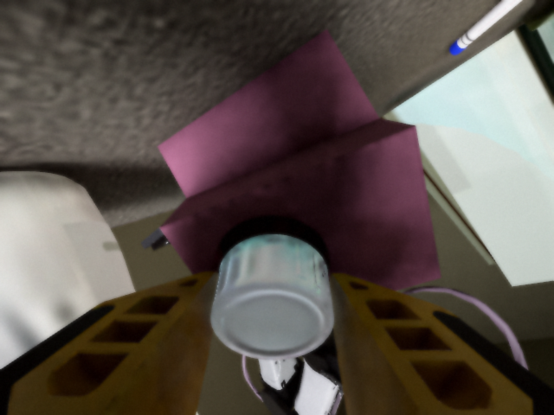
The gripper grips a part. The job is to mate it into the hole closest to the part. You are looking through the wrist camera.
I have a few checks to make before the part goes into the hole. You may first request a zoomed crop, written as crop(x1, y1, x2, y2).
crop(140, 190, 350, 400)
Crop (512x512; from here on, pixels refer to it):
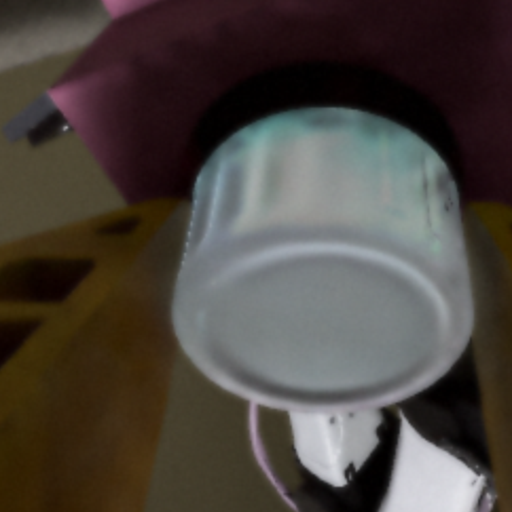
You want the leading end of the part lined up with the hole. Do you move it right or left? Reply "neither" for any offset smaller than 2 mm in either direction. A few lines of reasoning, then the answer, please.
Leading end at (325, 213), hole at (323, 186)
Gap along the axis ≈ 3.0 mm
Pushed straight in, it lands at (326, 201)
Its miss has a component of 3.6 px right
Scale that way ≈ 5.61 px/mm
Offset = 3.6 / 5.61 = 0.6 mm
Answer: neither
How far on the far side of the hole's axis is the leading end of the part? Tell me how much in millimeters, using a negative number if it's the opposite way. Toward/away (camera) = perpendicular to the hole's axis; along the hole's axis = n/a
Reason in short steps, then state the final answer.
Leading end at (325, 213), hole at (323, 186)
Gap along the axis ≈ 3.0 mm
Pushed straight in, it lands at (326, 201)
Its miss has a component of 14.8 px away from the camera
Scale that way ≈ 4.46 px/mm
Offset = 14.8 / 4.46 = 3.3 mm
Answer: +3.3
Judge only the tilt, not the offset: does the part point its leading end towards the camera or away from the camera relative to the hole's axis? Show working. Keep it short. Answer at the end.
Leading end at (325, 213)
20 mm back along its center line: (323, 315)
If it were straight, that would be at (323, 308)
The difference has a component of 6.9 px away from the camera
At about 4.93 px/mm, that's 6.9 / 4.93 = 1.4 mm
Its rear end leans asin(1.4 / 20) = 4° that way, so its leading end points towards the camera
Answer: Towards
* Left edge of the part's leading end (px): (194, 209)
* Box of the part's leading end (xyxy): [194, 105, 457, 300]
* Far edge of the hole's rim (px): (319, 289)
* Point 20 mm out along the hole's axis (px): (319, 274)
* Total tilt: 4°
